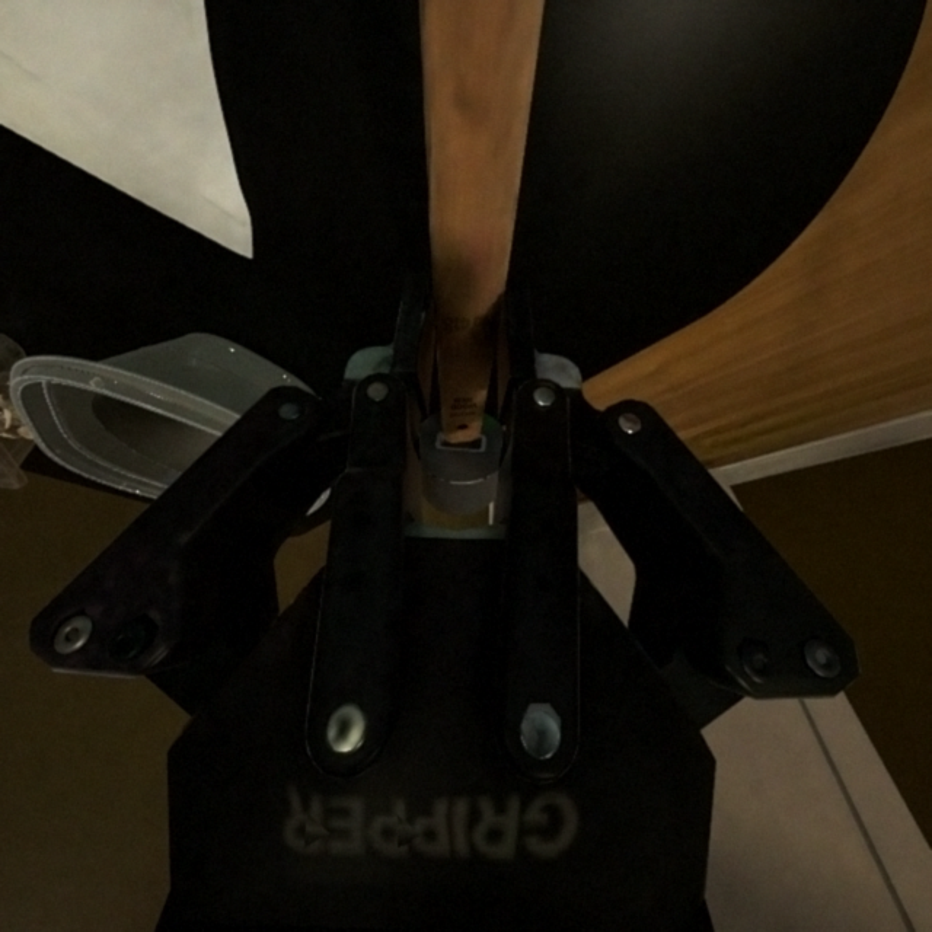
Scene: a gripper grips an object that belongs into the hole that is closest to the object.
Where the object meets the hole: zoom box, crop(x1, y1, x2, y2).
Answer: crop(350, 280, 540, 470)
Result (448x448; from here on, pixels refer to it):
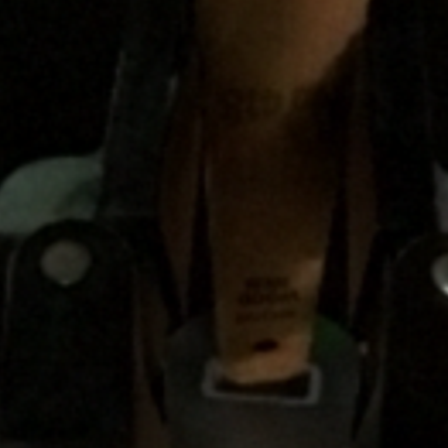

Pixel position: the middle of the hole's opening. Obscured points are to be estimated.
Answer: [262, 380]

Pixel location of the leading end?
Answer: [262, 371]

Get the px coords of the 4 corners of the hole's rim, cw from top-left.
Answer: [216, 360], [311, 367], [310, 400], [211, 393]

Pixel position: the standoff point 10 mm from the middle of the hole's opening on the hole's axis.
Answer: [263, 355]

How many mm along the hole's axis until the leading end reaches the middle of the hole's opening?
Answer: 3.5 mm

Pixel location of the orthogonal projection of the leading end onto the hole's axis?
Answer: [262, 371]

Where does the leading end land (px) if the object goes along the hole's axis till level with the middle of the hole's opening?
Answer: [262, 380]

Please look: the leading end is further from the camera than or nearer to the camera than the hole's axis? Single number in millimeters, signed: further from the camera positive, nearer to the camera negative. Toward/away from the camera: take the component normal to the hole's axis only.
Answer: 0.0

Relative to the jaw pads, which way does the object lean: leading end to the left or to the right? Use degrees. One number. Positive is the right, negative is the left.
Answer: -1

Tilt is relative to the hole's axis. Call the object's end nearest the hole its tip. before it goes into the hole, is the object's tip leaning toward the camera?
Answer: no

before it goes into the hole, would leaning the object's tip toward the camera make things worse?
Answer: no

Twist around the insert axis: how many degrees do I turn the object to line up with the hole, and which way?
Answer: 12°, clockwise

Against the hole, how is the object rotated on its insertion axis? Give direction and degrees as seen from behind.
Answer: Anticlockwise 12°

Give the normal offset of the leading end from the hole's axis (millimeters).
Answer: 0.1
